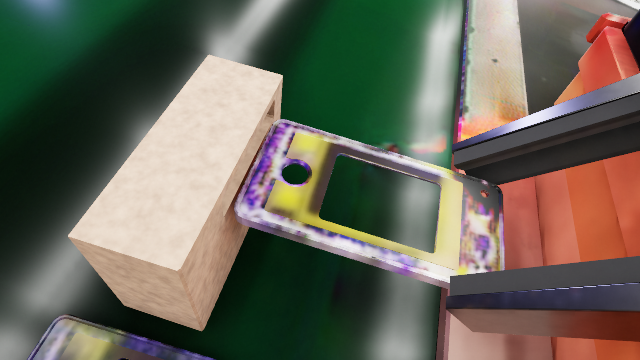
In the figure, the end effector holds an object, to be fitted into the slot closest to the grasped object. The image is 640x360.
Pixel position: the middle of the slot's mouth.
(251, 153)
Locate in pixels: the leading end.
(254, 164)
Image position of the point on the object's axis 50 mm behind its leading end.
(371, 200)
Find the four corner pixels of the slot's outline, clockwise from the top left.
(274, 98), (274, 117), (223, 217), (221, 200)
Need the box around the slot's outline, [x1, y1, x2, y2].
[221, 98, 274, 217]
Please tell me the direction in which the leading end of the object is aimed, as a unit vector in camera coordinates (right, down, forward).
[-0.96, -0.29, 0.03]
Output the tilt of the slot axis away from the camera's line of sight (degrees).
76.0 degrees
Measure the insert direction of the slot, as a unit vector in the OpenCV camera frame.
[-0.96, -0.28, 0.06]
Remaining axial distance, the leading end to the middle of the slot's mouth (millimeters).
2.9 mm
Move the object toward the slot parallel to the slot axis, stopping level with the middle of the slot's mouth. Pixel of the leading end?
(248, 162)
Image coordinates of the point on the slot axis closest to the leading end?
(257, 155)
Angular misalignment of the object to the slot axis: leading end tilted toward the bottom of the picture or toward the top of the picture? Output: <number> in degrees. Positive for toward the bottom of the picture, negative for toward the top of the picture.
-0.8
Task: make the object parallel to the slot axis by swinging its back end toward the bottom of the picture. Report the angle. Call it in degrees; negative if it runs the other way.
-0.8
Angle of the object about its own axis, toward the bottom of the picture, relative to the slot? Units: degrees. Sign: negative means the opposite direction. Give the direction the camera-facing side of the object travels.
1.7
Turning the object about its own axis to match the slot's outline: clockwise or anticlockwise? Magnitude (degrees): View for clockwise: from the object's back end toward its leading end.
Clockwise, 1.7 degrees
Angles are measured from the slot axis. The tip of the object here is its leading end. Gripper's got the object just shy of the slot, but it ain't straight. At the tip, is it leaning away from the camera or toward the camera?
Toward
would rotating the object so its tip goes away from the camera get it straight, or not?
yes
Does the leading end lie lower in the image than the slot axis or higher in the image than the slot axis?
Lower
